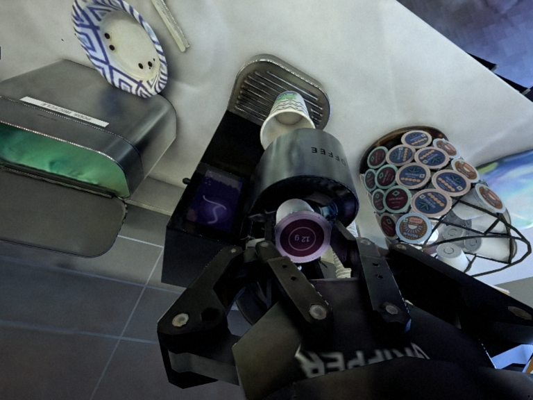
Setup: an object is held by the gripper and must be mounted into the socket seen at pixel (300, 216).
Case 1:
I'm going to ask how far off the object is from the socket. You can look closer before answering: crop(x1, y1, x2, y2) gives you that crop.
crop(230, 130, 400, 300)
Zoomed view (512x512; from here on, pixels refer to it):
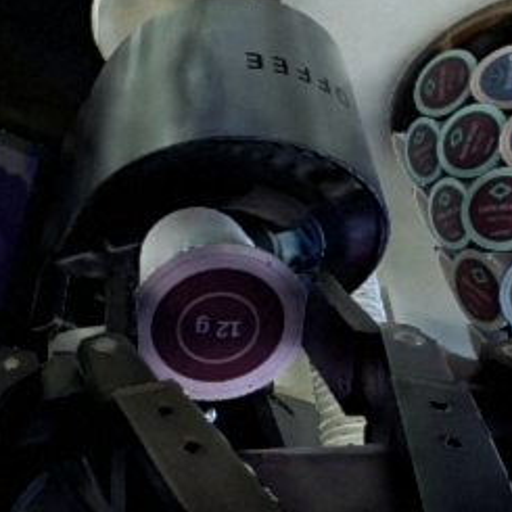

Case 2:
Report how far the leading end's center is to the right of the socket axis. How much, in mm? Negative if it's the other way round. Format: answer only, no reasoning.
-6.9

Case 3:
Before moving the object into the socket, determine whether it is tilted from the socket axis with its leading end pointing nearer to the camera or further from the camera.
Further

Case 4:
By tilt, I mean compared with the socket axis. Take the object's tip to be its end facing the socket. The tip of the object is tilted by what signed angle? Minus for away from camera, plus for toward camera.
-25.8°

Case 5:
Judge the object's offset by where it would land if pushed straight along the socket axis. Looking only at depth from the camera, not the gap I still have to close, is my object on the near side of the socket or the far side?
It's on the near side.

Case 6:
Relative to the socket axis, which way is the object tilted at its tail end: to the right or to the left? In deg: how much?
Right, 9.3 deg

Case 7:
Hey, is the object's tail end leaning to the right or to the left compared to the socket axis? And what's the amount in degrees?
Right, 9.3 deg
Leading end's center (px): [193, 255]
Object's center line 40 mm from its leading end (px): [215, 319]
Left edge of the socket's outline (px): [144, 260]
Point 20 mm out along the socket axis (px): [213, 302]
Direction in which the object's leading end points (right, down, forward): [-0.02, -0.38, 0.93]
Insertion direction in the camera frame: [0.09, -0.75, 0.66]
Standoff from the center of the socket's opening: 18.3 mm
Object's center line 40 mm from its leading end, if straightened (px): [193, 361]
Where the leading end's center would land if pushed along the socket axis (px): [193, 216]
